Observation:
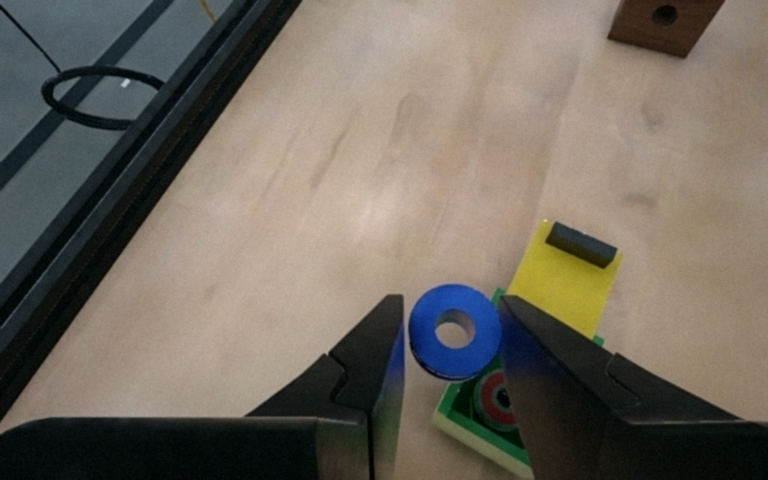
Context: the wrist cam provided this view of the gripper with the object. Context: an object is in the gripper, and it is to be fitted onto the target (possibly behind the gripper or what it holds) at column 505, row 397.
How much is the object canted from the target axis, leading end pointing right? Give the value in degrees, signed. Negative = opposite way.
2
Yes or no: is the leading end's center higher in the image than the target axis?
Yes
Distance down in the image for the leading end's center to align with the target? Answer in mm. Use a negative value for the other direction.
7.2
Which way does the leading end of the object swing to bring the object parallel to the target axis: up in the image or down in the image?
Down
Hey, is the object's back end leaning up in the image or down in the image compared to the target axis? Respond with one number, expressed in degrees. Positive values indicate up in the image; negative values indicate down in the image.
-5
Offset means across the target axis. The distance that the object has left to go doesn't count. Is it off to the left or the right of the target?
left
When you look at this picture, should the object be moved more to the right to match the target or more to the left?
right
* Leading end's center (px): (450, 340)
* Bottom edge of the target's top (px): (509, 429)
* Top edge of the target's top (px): (502, 367)
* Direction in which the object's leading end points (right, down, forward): [0.06, 0.38, 0.92]
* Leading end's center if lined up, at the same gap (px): (545, 369)
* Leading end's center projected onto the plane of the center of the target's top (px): (437, 375)
